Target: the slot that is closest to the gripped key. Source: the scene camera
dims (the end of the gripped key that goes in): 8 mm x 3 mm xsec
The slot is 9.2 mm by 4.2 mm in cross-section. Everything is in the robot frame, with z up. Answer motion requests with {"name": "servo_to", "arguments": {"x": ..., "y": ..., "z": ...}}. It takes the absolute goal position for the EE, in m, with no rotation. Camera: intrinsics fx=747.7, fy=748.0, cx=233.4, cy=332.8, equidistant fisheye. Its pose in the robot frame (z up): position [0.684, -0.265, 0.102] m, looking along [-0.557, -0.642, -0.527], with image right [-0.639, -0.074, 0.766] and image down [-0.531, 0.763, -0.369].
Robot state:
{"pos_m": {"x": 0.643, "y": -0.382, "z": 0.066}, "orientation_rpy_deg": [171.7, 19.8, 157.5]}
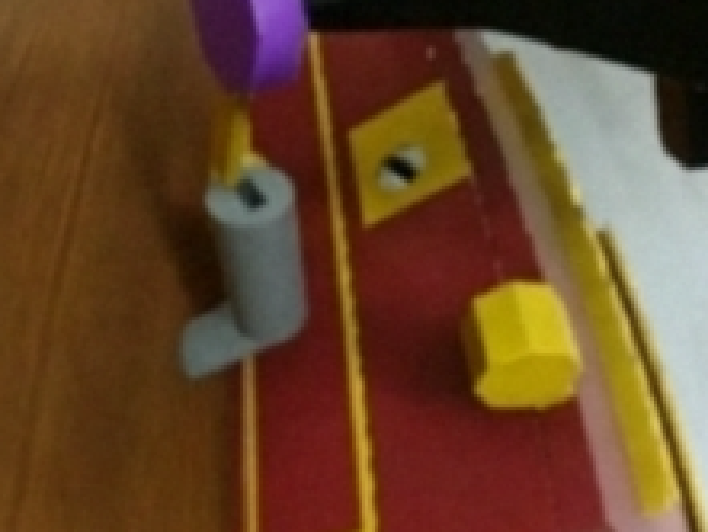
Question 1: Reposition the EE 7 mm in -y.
{"name": "servo_to", "arguments": {"x": 0.643, "y": -0.389, "z": 0.066}}

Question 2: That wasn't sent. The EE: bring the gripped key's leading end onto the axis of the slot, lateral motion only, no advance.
{"name": "servo_to", "arguments": {"x": 0.640, "y": -0.380, "z": 0.070}}
